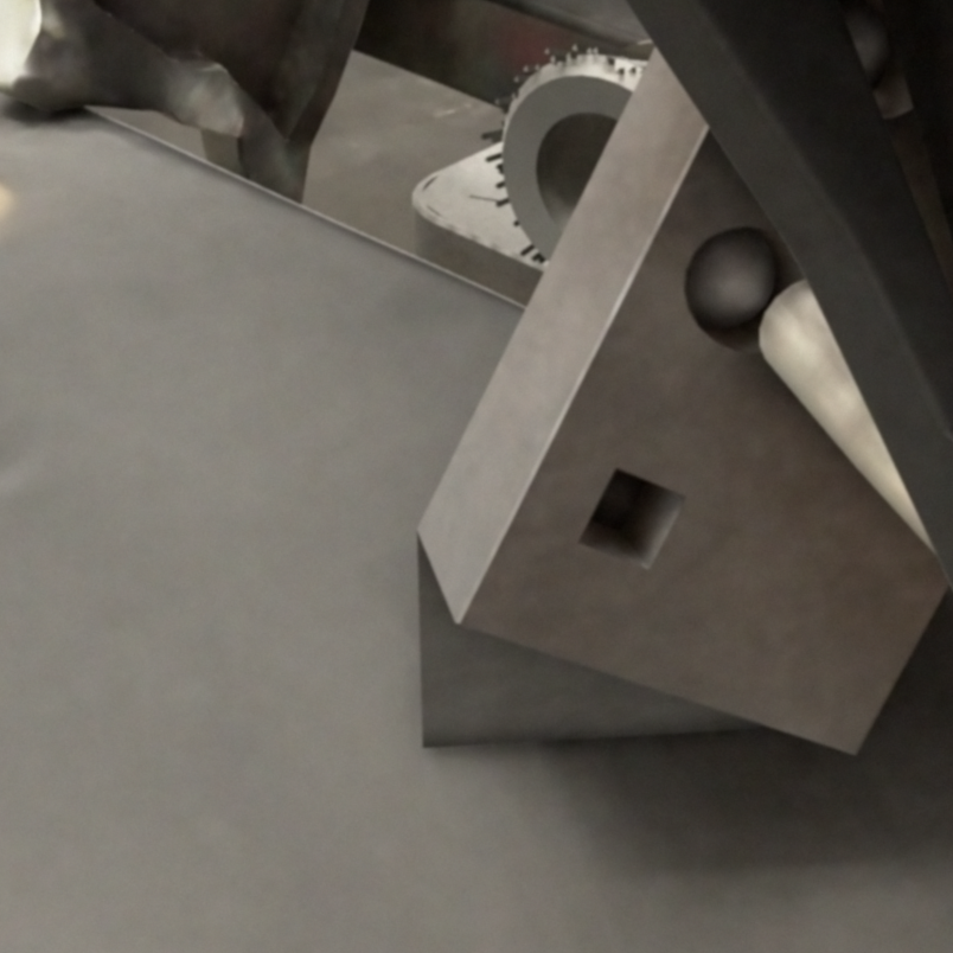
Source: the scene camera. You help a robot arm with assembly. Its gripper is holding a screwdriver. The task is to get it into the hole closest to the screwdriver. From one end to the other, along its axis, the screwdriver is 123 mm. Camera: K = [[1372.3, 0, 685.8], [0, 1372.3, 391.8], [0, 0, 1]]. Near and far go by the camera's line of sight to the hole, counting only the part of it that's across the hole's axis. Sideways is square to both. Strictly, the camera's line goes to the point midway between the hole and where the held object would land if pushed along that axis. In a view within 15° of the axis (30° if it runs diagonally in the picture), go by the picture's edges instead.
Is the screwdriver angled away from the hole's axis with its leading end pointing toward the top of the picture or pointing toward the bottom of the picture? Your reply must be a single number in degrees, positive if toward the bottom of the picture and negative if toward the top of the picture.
-13

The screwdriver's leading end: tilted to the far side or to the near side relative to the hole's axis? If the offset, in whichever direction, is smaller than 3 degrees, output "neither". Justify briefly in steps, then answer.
Leading end at (813, 323)
10 mm back along its center line: (864, 379)
If it were straight, that would be at (855, 348)
The difference has a component of 28.1 px to the far side
At about 8.57 px/mm, that's 28.1 / 8.57 = 3.3 mm
Its rear end leans asin(3.3 / 10) = 19° that way, so its leading end points to the near side
=> Near side

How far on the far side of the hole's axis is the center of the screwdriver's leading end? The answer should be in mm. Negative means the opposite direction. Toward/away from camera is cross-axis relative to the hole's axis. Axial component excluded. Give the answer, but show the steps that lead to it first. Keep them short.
Leading end at (813, 323), hole at (750, 290)
Gap along the axis ≈ 3.6 mm
Pushed straight in, it lands at (799, 315)
Its miss has a component of 54.8 px to the far side
Scale that way ≈ 8.31 px/mm
Offset = 54.8 / 8.31 = 6.6 mm
=> 6.6
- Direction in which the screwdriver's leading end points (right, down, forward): [-0.45, -0.60, 0.66]
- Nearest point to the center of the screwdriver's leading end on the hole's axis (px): (763, 298)
